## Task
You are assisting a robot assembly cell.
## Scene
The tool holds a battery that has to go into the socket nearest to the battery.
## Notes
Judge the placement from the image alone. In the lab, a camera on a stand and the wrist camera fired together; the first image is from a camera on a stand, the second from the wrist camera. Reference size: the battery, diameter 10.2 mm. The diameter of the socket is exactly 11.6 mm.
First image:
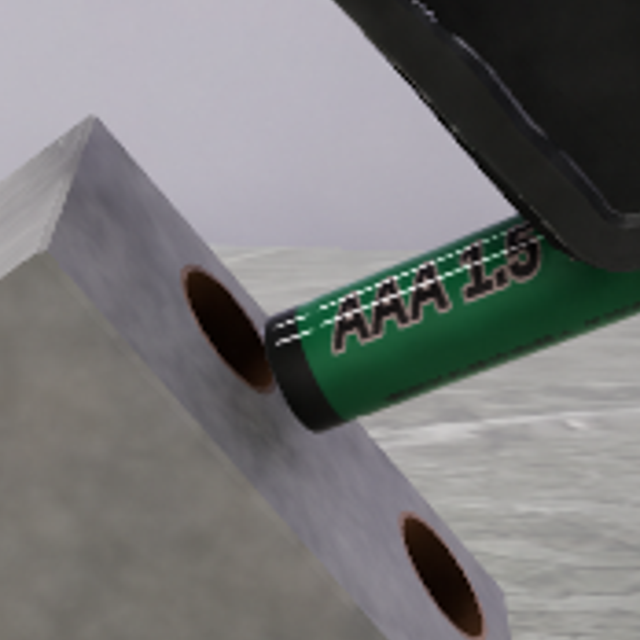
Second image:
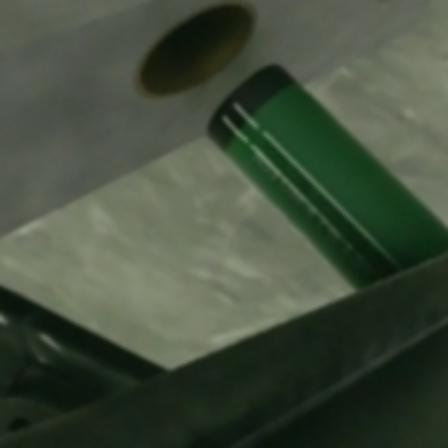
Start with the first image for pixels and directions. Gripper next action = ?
Tilt the battery's rear end 10° up in the image, pivoting on its leading end. Move the battery 5.9 mm up in the image and 4.2 mm away from the camera. Then guide it straight in.
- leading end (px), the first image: (287, 377)
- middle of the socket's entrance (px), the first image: (229, 328)
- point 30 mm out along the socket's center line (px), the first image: (548, 123)
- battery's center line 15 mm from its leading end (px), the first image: (466, 307)
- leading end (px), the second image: (240, 97)
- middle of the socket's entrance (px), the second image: (198, 51)
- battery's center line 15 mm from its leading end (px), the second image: (348, 205)
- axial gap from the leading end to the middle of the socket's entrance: 3.2 mm
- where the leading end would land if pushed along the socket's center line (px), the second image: (222, 73)
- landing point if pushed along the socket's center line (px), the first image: (255, 397)
